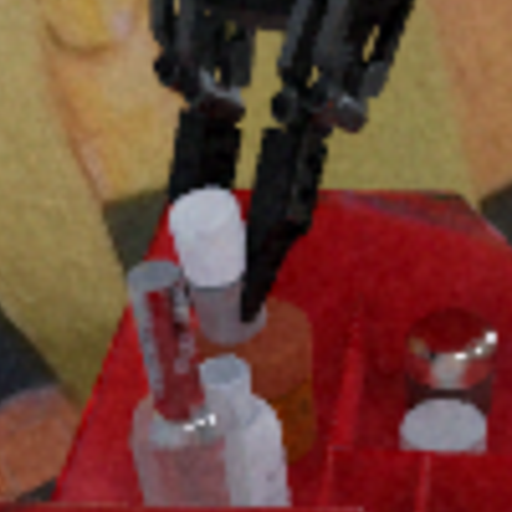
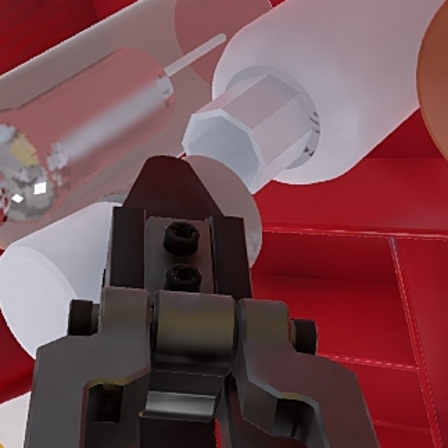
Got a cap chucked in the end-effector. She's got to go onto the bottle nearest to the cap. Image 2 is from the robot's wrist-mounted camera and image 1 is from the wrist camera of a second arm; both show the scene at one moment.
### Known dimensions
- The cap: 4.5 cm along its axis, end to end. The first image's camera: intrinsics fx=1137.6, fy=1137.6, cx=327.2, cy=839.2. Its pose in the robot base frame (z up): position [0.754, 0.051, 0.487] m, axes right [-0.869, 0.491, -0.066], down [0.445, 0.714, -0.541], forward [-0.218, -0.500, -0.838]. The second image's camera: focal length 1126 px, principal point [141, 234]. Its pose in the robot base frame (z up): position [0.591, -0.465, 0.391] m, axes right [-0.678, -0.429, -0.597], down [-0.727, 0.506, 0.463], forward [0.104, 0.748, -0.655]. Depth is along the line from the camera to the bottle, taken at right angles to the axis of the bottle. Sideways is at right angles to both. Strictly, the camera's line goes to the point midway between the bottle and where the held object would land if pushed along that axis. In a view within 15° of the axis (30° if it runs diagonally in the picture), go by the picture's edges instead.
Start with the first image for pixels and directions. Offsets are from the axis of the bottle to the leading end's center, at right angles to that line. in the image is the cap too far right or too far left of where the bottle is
too far right
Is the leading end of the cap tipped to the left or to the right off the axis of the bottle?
right
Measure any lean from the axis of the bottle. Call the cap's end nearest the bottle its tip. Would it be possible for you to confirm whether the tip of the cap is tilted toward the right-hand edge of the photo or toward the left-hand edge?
It is tilted toward the right-hand edge.
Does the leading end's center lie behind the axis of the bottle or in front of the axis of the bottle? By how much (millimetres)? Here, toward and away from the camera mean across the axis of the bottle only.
behind, 4.7 mm
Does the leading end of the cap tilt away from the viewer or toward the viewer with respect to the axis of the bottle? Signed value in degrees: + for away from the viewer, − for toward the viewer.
3
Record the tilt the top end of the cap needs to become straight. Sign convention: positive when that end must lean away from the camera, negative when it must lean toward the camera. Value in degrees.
3°
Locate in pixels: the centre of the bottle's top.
[222, 371]
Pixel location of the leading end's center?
[234, 323]
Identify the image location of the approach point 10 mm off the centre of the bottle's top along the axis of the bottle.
[218, 347]
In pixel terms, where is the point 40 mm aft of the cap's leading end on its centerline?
[205, 221]
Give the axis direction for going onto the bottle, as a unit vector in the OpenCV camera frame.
[0.07, 0.54, 0.84]
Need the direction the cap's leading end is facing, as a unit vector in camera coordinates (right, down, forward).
[0.18, 0.47, 0.86]
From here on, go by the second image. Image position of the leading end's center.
[213, 215]
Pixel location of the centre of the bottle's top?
[223, 154]
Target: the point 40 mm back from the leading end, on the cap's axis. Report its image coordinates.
[59, 299]
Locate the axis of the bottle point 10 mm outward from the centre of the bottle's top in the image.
[195, 175]
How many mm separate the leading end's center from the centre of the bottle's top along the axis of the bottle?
15.6 mm
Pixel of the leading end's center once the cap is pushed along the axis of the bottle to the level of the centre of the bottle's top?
[256, 180]
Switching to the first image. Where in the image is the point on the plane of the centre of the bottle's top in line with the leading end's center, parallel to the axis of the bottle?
[240, 361]
